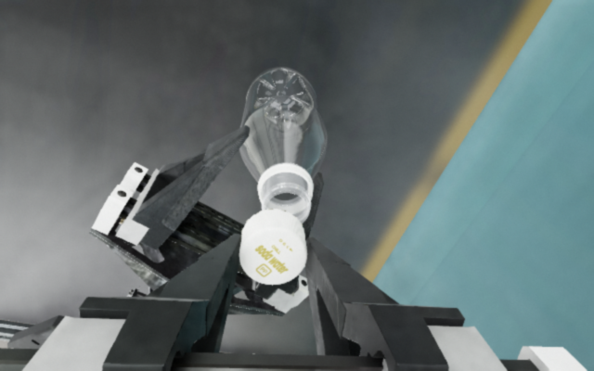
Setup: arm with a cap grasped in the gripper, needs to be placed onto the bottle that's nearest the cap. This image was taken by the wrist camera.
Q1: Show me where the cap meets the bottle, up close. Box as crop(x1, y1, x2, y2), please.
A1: crop(200, 170, 320, 290)
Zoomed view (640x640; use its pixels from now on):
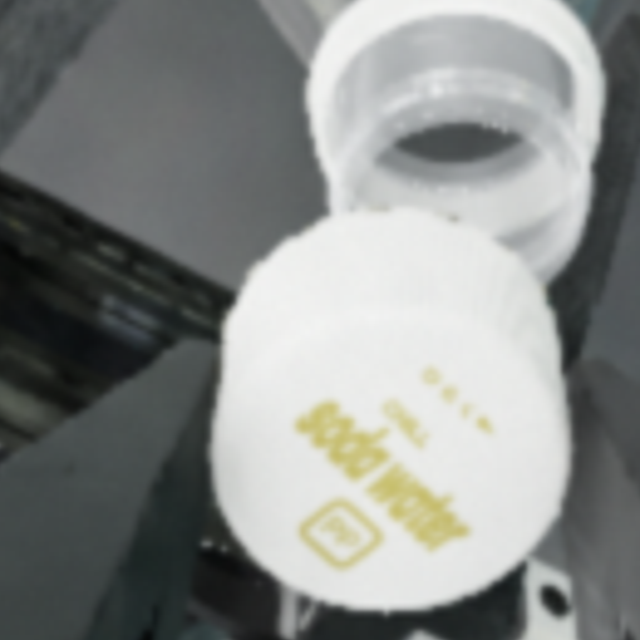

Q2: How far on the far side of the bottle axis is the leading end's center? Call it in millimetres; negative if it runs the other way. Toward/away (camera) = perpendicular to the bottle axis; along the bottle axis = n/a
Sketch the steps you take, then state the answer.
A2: Leading end at [392, 354], bottle at [462, 215]
Gap along the axis ≈ 16.8 mm
Pushed straight on, it lands at [392, 244]
Its miss has a component of 26.6 px away from the camera
Scale that way ≈ 8.2 px/mm
Offset = 26.6 / 8.2 = 3.2 mm
=> +3.2

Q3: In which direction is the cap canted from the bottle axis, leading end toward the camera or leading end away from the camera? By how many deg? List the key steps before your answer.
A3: If it were straight, the cap would be seen about 40° from end-on
It's seen about 31° from end-on
Its rear end leans 40 - 31 = 9° toward the camera, so its leading end points away from the camera
=> 9 degrees away
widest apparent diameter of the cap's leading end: 337 px
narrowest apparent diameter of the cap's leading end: 291 px
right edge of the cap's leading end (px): [560, 349]
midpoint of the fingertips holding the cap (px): [388, 448]
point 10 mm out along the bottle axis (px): [465, 278]
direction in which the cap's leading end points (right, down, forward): [-0.07, -0.38, 0.92]
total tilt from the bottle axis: 9 degrees
